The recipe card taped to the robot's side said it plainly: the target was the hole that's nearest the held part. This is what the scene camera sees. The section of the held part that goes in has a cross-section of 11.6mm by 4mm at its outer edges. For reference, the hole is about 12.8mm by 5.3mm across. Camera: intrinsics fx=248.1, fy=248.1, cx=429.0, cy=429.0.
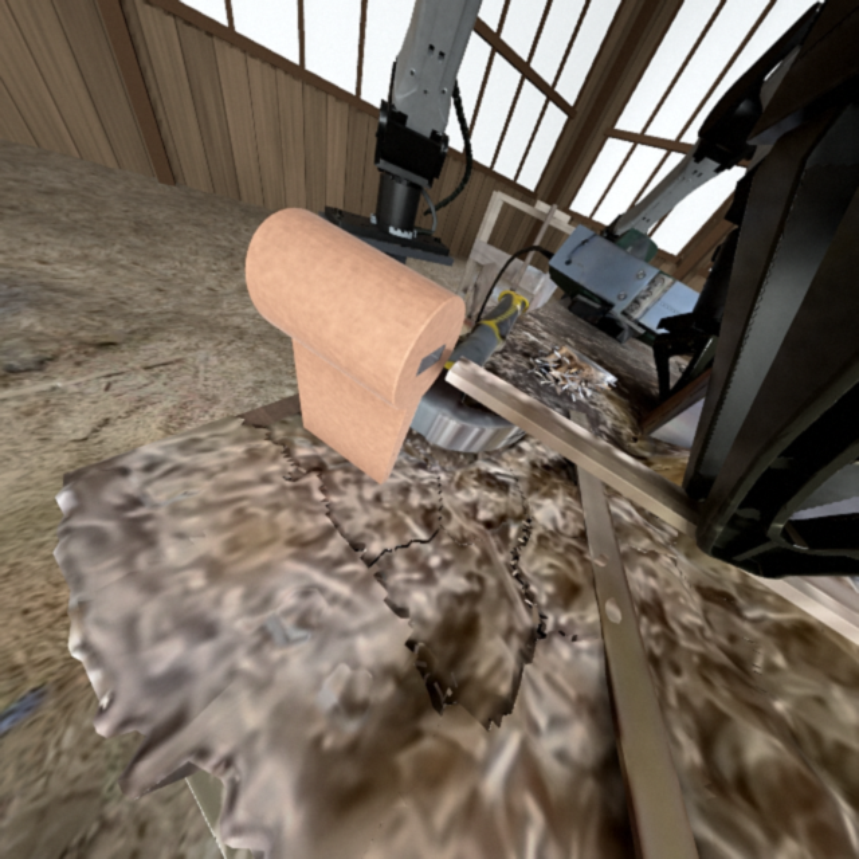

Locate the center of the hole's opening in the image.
[431, 359]
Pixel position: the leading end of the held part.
[452, 366]
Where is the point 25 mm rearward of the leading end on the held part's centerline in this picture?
[524, 411]
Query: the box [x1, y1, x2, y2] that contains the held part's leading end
[442, 354, 461, 379]
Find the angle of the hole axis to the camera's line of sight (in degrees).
73.2°
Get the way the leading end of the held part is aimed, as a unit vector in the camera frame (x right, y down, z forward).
[-0.82, -0.55, 0.13]
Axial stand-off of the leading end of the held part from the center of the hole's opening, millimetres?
7.0 mm
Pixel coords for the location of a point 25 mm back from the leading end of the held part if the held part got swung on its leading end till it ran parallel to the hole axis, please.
[524, 411]
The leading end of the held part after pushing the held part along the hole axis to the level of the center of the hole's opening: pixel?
[433, 354]
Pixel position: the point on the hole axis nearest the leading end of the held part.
[450, 371]
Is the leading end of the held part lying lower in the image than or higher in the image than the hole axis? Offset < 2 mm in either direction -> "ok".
ok
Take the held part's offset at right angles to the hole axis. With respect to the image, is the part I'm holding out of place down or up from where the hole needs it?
up
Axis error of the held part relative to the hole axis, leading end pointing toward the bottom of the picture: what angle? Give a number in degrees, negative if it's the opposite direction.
0.3
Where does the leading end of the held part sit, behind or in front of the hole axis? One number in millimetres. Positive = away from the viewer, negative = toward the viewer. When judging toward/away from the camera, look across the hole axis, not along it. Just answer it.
-0.8
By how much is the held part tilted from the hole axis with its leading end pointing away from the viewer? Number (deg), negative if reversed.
-1.1
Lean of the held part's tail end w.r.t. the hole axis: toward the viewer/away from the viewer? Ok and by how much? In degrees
away, 1.1°
